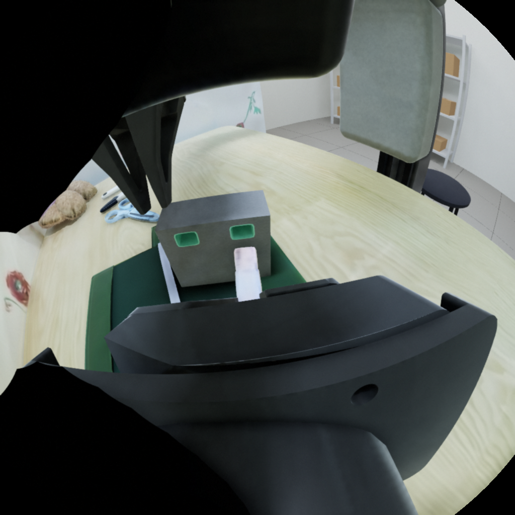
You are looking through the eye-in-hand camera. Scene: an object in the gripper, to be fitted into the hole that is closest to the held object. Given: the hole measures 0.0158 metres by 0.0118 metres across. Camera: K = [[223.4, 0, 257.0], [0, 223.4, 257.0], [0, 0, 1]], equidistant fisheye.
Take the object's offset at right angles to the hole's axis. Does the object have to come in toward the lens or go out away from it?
in

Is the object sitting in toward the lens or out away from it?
out

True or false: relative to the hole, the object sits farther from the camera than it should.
True

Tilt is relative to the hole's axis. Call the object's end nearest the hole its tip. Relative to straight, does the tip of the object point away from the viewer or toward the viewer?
toward

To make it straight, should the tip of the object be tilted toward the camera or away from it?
The tip should be tilted 4° away from the camera.

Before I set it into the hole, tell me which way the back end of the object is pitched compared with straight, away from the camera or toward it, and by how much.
Away from the camera by 4°

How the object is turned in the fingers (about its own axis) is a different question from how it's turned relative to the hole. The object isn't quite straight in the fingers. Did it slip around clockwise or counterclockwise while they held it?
It slipped around clockwise, 6 degrees.

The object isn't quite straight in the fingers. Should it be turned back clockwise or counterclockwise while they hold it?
It should be turned back counterclockwise, 6 degrees.

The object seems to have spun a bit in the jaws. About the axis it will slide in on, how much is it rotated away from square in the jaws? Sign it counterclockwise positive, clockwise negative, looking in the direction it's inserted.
-6°
